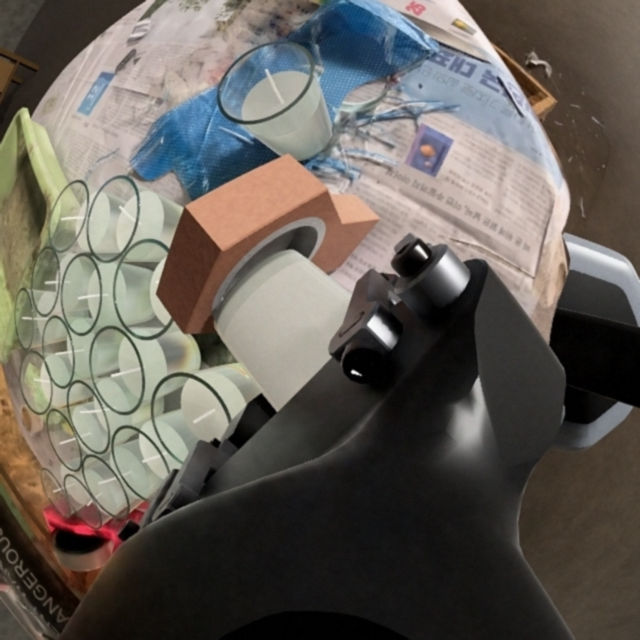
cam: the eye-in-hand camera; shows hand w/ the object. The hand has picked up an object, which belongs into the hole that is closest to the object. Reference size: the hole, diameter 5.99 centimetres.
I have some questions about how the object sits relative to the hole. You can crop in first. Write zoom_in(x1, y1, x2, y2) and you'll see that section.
zoom_in(110, 130, 390, 410)
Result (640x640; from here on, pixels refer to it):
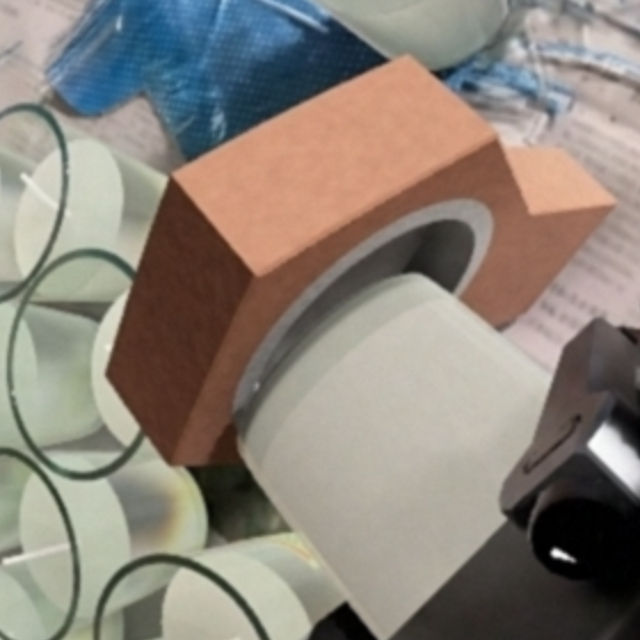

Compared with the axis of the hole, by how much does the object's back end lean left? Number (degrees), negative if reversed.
-2

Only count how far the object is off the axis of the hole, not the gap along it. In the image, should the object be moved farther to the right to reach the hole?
Yes

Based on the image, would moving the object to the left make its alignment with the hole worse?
Yes

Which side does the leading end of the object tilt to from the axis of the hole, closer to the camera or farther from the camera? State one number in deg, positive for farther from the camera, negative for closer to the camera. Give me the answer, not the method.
-1
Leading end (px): (333, 365)
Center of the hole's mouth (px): (369, 326)
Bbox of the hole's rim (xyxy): [254, 219, 475, 422]
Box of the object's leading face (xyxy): [232, 269, 426, 454]
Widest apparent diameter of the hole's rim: 284 px
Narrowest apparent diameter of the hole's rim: 97 px
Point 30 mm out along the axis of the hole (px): (462, 430)
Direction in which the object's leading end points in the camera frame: [-0.69, -0.71, 0.12]
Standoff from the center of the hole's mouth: 2.2 mm
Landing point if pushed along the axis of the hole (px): (326, 357)
